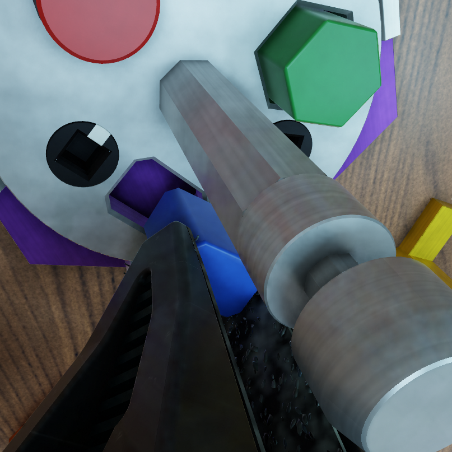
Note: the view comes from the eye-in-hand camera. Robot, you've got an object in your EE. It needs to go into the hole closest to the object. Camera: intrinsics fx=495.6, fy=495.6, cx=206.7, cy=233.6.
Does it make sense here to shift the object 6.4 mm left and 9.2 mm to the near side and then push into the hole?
No. Twist the object 8 degrees clockwise, as seen from its back end. Then make that move, and guide it straight in.
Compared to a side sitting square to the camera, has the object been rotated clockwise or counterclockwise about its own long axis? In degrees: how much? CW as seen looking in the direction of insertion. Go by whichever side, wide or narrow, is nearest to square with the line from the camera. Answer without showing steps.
35 degrees counterclockwise
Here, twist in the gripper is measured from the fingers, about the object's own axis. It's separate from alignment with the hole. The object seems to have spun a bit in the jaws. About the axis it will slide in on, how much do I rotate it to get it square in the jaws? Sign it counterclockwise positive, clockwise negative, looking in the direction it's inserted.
-8°
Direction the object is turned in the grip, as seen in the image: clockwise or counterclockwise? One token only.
counterclockwise
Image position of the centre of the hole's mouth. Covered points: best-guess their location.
x=158, y=202
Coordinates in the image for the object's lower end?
x=188, y=223
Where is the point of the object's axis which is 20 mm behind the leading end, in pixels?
x=205, y=258
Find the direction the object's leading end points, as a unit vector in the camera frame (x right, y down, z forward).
[-0.27, -0.51, 0.82]
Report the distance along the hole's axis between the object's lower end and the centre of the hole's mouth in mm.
3.1 mm
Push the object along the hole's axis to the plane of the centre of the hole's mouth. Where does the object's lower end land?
x=186, y=218
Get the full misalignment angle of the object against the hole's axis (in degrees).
2
